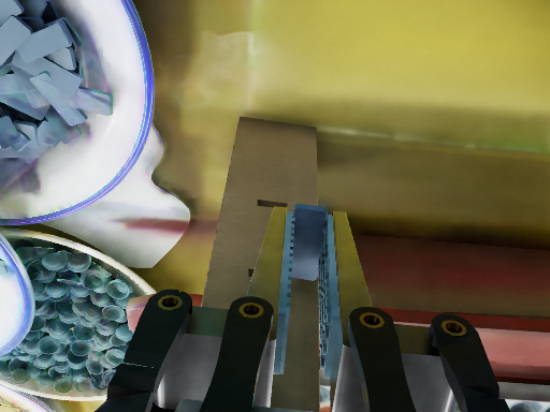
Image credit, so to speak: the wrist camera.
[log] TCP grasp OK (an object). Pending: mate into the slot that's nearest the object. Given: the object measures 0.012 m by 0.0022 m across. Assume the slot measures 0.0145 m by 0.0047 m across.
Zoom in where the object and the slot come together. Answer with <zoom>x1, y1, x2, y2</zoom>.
<zoom>230, 170, 380, 320</zoom>
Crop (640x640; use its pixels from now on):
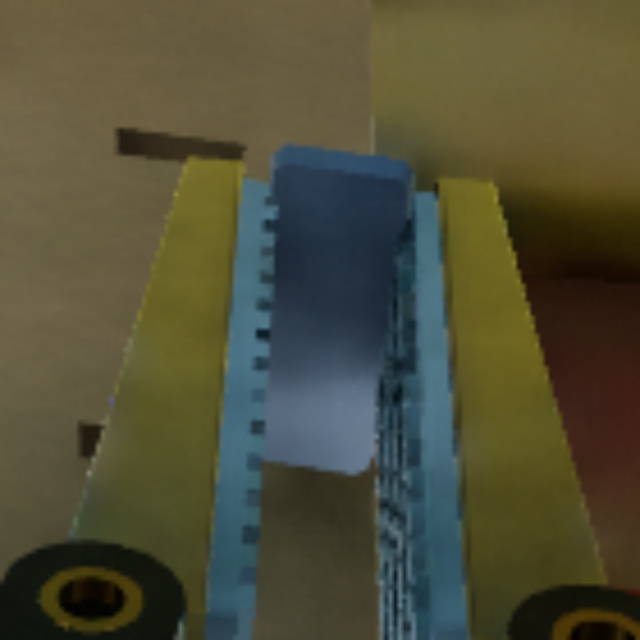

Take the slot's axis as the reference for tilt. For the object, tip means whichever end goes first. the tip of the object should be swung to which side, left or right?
left

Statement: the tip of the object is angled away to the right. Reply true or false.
true

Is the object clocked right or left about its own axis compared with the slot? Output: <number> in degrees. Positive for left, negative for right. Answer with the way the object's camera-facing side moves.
5.6

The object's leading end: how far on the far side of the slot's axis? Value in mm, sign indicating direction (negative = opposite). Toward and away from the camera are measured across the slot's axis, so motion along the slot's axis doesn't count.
-5

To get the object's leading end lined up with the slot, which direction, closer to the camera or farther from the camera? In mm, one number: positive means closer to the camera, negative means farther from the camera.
-5

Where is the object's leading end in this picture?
(306, 461)

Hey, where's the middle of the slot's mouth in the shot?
(152, 449)

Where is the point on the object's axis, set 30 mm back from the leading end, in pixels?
(338, 201)

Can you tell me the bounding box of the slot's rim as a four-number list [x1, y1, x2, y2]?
[79, 422, 228, 474]

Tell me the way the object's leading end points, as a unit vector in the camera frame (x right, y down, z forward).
[-0.06, 0.80, 0.60]

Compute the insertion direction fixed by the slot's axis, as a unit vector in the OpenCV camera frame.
[-0.13, 0.78, 0.62]

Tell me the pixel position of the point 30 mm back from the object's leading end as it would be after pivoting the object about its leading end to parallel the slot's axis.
(363, 208)

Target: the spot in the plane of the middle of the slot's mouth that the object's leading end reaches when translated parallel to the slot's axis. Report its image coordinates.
(292, 520)

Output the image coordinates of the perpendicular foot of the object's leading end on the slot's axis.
(162, 390)

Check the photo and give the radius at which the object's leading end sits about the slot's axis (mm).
15 mm

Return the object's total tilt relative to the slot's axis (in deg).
4.1°
